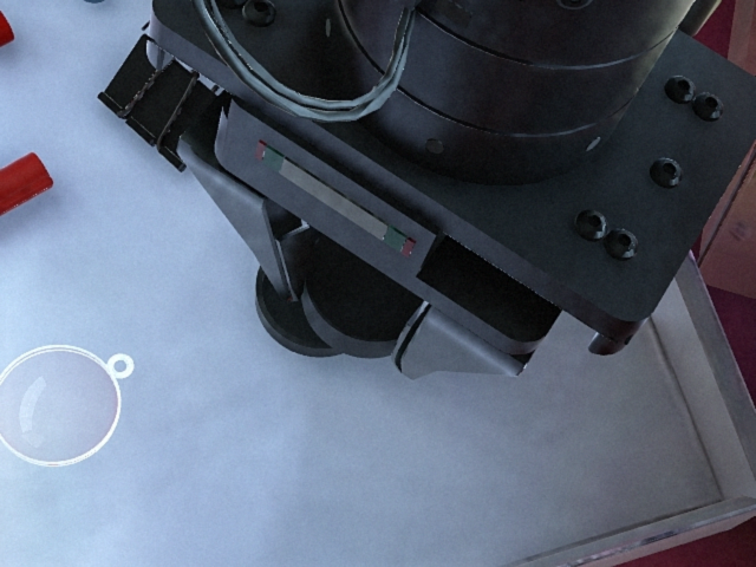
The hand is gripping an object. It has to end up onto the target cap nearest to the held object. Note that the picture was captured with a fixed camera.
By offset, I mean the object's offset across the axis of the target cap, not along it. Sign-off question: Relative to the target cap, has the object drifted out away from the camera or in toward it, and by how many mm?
In toward the camera, 2 mm
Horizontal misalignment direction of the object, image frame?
right
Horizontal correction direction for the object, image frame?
left
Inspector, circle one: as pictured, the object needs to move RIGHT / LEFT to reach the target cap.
Left
